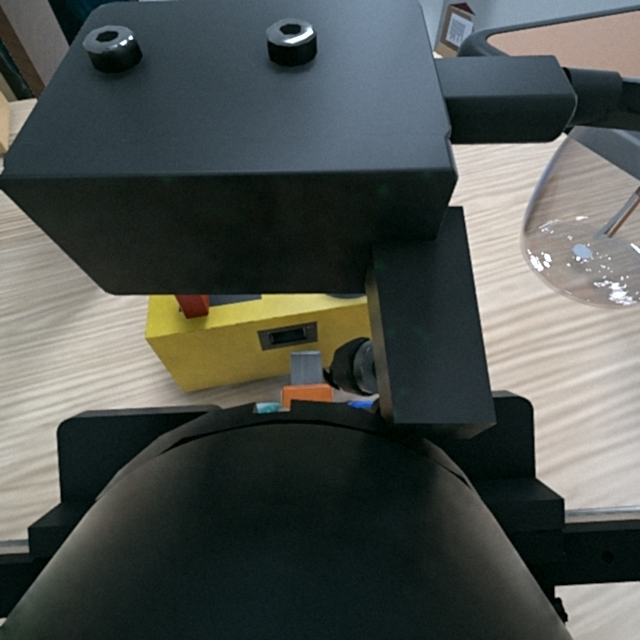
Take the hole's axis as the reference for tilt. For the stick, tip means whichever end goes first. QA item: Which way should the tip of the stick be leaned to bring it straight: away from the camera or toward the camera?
The tip should be leaned 20° away from the camera.
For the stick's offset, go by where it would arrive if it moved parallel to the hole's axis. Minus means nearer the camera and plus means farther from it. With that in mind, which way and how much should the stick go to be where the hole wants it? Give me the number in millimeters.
-5 mm
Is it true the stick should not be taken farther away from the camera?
Yes
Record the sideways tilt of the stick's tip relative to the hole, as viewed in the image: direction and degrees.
Right, 9°
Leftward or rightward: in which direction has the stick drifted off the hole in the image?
Rightward
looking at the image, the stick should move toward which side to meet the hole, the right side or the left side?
the left side
